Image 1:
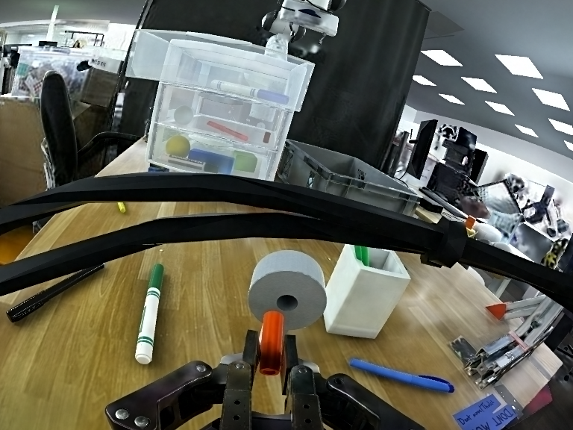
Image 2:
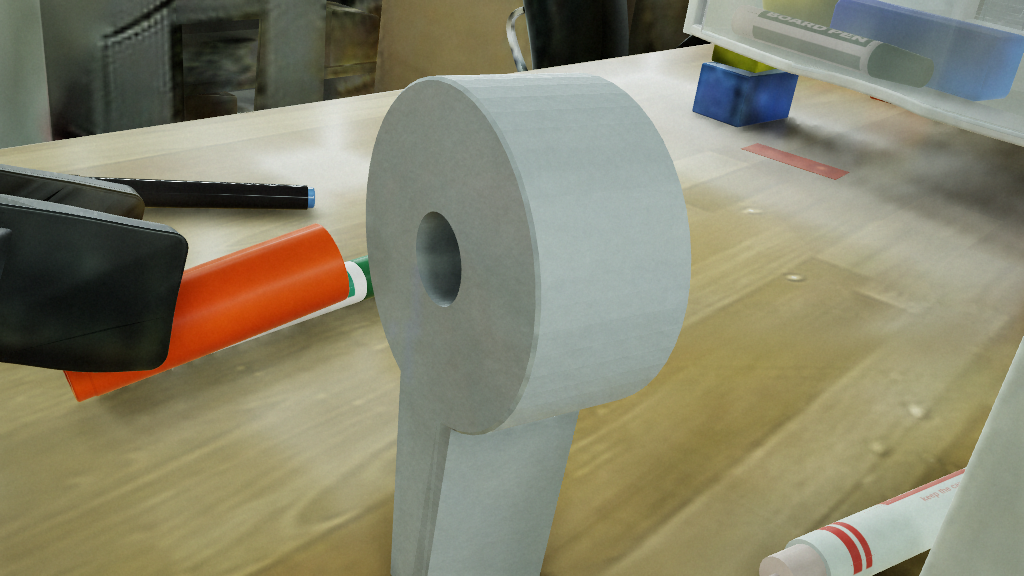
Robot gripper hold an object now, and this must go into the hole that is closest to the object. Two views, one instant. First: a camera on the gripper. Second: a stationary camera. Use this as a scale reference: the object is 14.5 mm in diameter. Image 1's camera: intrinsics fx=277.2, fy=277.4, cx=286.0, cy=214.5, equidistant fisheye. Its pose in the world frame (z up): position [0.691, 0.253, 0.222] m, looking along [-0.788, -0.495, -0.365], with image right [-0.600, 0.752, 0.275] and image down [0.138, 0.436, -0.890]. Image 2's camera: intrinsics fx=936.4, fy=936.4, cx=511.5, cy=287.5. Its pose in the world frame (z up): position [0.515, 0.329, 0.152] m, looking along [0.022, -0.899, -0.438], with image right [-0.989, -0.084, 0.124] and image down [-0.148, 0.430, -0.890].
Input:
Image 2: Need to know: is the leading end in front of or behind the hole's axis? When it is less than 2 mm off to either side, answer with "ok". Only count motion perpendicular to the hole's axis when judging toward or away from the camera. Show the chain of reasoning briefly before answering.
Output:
Image 2: leading end at [330, 261], hole at [437, 259]
Image 1: leading end at [273, 316], hole at [287, 303]
Let g be the gap along the axis, d the offset away from image 2's camera, and s the offset downward in image 2
s ≈ -2.1 mm
In image 2 it looks 18.8 mm out along the axis: 0.89 g + 0.46 d = 18.8
In image 1 it looks -9.6 mm across the axis (right is positive): -0.97 d + 0.24 s = -9.6
Solving: g = 16.3 mm, d = 9.4 mm
Answer: Behind
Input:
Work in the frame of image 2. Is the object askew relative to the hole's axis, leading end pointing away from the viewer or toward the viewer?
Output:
Toward
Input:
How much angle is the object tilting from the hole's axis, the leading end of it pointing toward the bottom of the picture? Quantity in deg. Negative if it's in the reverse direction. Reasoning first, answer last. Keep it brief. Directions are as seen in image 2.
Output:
Leading end at [330, 261]
20 mm back along its center line: [222, 302]
If it were straight, that would be at [216, 276]
The difference has a component of 26.7 px toward the bottom of the picture
At about 6.01 px/mm, that's 26.7 / 6.01 = 4.4 mm
Its tail end leans asin(4.4 / 20) = 13° that way, so its leading end points toward the top of the picture
Answer: -13
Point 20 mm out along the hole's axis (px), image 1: [286, 320]
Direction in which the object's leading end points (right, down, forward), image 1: [0.03, -0.57, 0.82]
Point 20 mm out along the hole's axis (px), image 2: [331, 274]
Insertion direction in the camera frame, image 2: [0.84, -0.14, 0.52]
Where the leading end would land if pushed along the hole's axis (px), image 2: [413, 250]
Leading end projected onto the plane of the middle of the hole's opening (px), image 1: [275, 302]
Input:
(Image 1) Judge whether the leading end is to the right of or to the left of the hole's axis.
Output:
Left
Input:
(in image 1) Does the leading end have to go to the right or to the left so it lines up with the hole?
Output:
Right
